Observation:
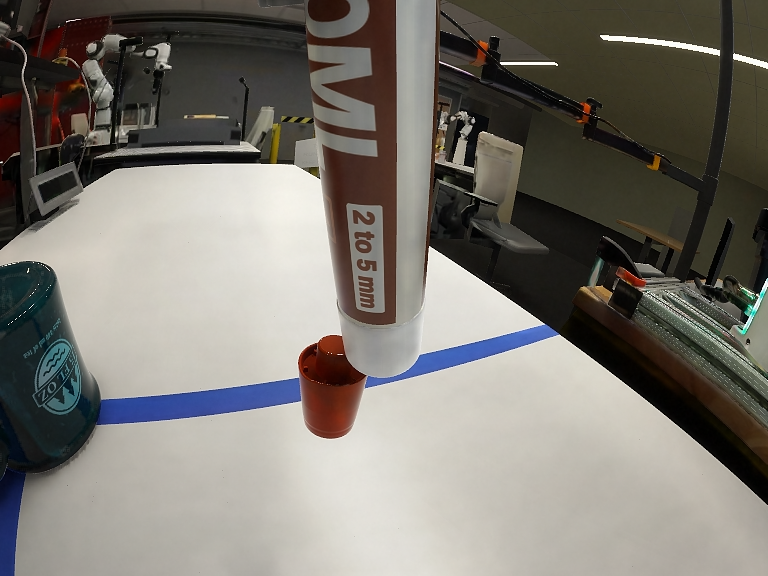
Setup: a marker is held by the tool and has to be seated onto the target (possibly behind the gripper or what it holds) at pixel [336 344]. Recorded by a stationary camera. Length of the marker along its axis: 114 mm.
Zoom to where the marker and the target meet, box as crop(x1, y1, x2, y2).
crop(240, 160, 480, 400)
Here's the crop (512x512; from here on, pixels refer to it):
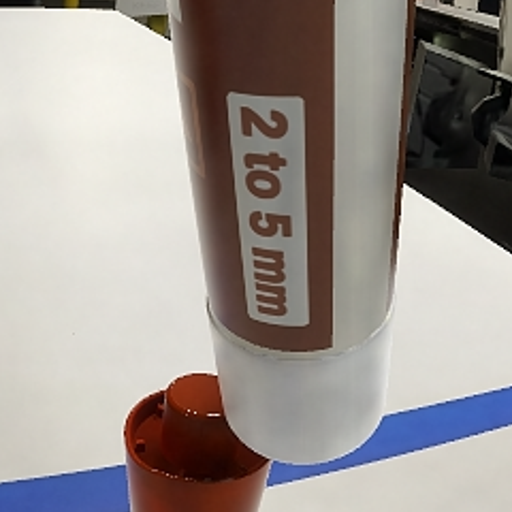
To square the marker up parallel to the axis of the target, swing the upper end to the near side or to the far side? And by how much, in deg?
Far side, 17°
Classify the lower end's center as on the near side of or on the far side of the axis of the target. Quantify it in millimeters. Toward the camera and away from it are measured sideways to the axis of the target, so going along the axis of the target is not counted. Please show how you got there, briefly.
Lower end at (304, 397), target at (205, 393)
Gap along the axis ≈ 3.4 mm
Pushed straight on, it lands at (299, 422)
Its miss has a component of 14.0 px to the near side
Scale that way ≈ 5.28 px/mm
Offset = 14.0 / 5.28 = 2.7 mm
=> Near side, 2.7 mm
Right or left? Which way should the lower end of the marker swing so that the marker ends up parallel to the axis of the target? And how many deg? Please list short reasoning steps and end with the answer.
Lower end at (304, 397)
30 mm back along its center line: (296, 167)
If it were straight, that would be at (356, 130)
The difference has a component of 57.1 px left
At about 11.62 px/mm, that's 57.1 / 11.62 = 4.9 mm
Its upper end leans asin(4.9 / 30) = 9° that way, so its lower end points right
=> Left, 9°
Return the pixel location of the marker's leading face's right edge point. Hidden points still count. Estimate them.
(385, 400)
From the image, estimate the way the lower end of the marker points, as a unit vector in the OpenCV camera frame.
[0.02, 0.74, 0.67]
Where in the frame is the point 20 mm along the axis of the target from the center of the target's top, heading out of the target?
(223, 234)
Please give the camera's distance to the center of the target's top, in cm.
8.3 cm
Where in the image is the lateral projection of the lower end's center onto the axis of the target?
(207, 368)
